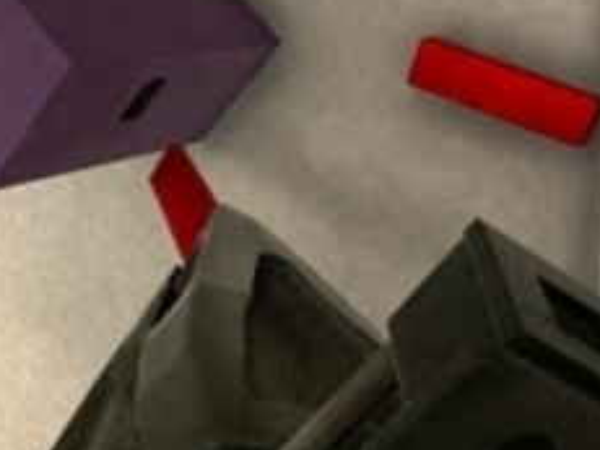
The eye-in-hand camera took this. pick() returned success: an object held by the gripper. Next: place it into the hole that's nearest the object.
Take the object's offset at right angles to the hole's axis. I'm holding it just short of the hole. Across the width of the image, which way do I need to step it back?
To the right.
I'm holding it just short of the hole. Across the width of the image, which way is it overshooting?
To the left.
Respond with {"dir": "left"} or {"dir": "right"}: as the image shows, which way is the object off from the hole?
{"dir": "left"}
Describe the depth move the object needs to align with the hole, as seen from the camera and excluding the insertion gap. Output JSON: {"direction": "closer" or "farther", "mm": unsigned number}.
{"direction": "closer", "mm": 5.2}
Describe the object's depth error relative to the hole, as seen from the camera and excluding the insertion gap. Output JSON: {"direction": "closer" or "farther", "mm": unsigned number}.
{"direction": "farther", "mm": 5.2}
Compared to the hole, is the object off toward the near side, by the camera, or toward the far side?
Toward the far side, 5.2 mm.
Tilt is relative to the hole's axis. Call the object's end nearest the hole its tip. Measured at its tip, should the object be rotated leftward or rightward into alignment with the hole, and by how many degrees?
Leftward, 9°
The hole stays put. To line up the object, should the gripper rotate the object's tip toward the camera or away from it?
Rotate the tip 25° toward the camera.
